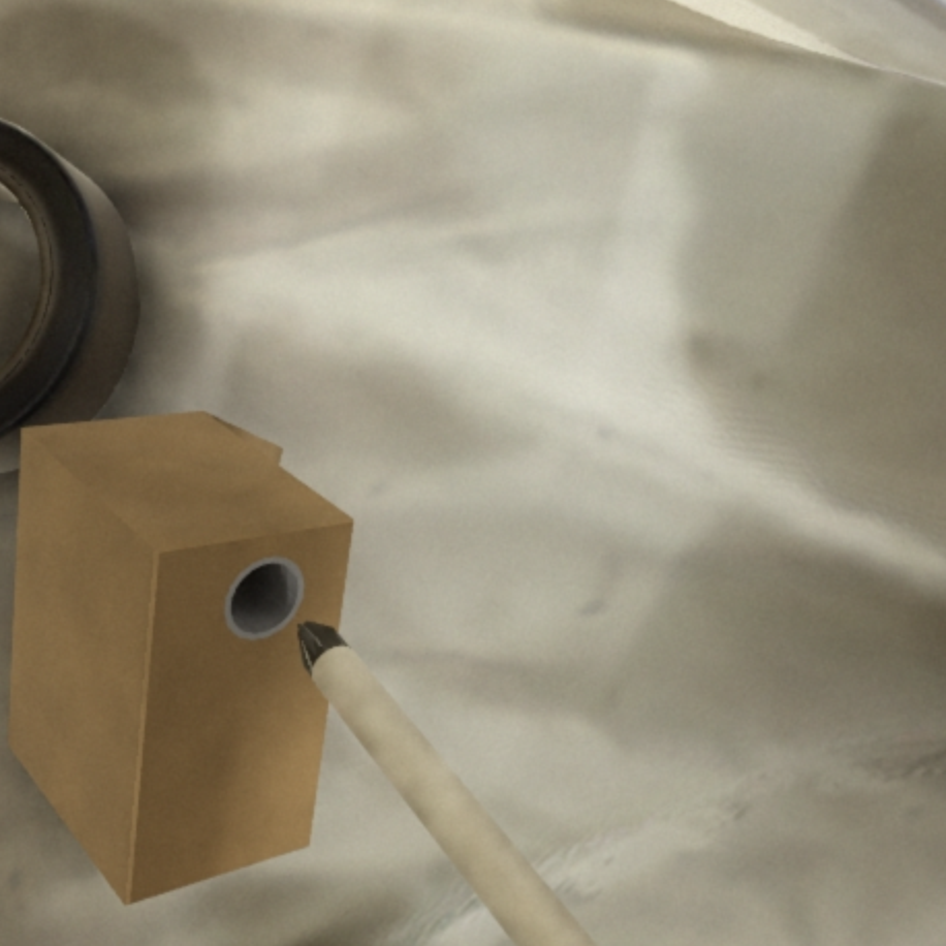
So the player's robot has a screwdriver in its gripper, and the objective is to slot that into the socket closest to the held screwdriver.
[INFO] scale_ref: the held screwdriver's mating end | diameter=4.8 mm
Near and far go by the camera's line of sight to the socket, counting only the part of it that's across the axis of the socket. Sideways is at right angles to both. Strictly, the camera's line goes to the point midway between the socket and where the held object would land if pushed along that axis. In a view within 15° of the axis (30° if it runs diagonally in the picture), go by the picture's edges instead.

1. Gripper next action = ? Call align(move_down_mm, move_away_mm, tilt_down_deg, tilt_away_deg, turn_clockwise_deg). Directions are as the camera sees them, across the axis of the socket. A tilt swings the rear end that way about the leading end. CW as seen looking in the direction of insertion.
align(0.3, 5.6, -7, 0, 0)
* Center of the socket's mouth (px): [265, 598]
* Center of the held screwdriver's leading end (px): [302, 627]
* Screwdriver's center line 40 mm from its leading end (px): [526, 909]
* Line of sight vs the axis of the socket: 42°
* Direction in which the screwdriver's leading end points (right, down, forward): [-0.51, -0.46, 0.73]
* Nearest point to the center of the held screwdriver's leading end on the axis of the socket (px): [330, 655]
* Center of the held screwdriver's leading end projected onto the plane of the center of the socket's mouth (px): [236, 570]
